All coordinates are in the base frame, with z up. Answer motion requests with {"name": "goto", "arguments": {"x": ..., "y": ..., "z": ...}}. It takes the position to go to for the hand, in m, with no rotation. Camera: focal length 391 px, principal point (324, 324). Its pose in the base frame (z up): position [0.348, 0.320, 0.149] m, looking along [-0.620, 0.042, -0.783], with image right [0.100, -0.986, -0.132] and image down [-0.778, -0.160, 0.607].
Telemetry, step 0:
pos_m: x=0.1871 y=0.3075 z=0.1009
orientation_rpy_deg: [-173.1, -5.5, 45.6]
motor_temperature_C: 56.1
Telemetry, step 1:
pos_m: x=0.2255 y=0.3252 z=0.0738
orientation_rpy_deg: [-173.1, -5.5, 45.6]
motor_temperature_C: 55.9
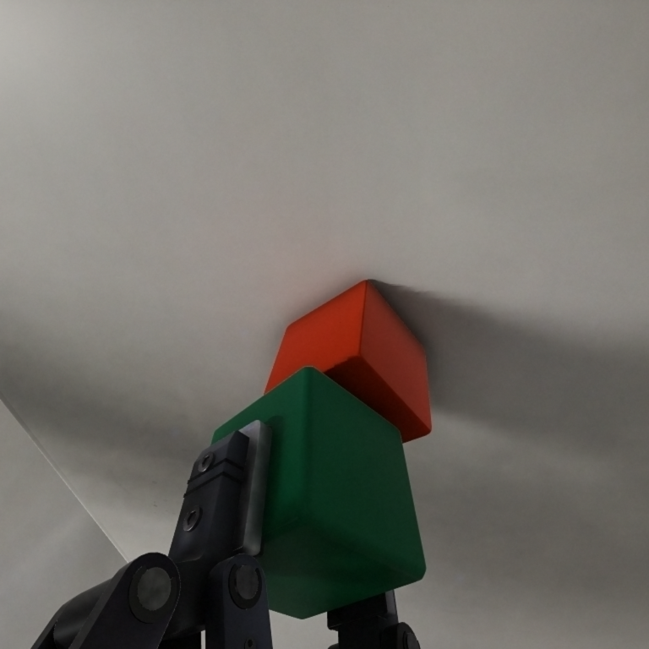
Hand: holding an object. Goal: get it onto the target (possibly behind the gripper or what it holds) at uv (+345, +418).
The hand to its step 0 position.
{"name": "goto", "arguments": {"x": 0.1871, "y": 0.3075, "z": 0.1009}}
